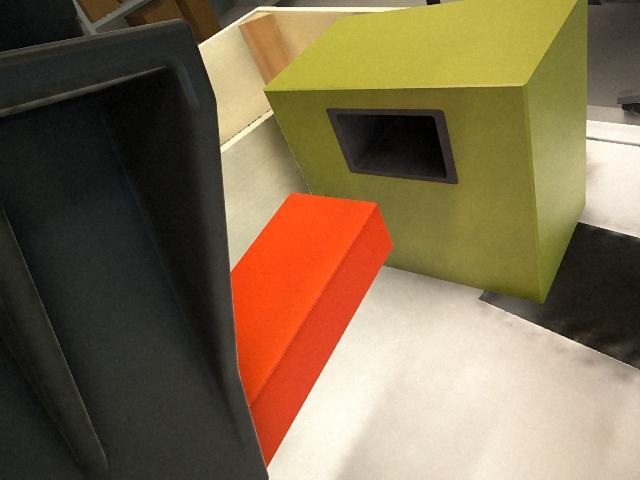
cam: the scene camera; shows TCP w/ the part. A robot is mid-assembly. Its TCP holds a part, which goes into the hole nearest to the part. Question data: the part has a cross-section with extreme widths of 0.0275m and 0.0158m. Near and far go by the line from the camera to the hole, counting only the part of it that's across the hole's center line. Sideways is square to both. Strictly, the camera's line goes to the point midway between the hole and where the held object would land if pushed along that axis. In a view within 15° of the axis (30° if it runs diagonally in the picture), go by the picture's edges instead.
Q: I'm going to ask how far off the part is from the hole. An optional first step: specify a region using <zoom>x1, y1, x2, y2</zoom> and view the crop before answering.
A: <zoom>230, 60, 610, 440</zoom>
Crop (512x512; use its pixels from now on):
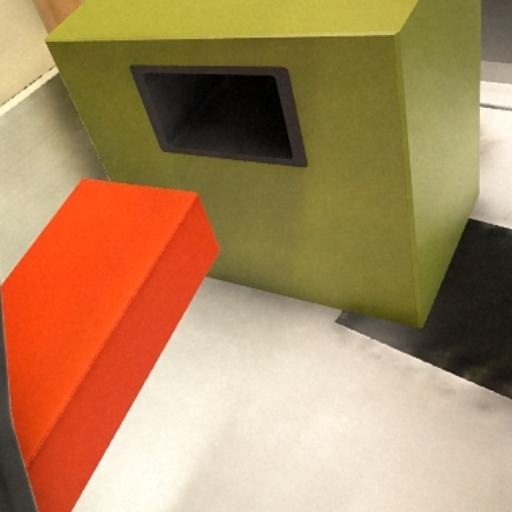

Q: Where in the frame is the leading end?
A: x=150, y=212

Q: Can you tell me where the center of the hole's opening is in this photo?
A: x=215, y=115

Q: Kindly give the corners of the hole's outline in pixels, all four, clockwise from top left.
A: x=141, y=72, x=274, y=75, x=293, y=159, x=169, y=146

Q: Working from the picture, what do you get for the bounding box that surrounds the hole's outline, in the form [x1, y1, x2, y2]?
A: [141, 72, 293, 159]

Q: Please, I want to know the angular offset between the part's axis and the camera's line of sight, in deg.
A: 58

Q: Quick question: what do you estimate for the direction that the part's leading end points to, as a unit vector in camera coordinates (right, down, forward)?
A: [0.49, -0.73, 0.47]

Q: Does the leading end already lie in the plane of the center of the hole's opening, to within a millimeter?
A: No

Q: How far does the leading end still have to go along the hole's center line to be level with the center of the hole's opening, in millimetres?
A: 30.8 mm

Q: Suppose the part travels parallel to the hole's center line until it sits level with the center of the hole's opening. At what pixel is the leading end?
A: x=222, y=118

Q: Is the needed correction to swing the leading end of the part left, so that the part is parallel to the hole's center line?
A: No

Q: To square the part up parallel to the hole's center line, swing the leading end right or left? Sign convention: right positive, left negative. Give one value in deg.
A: 3
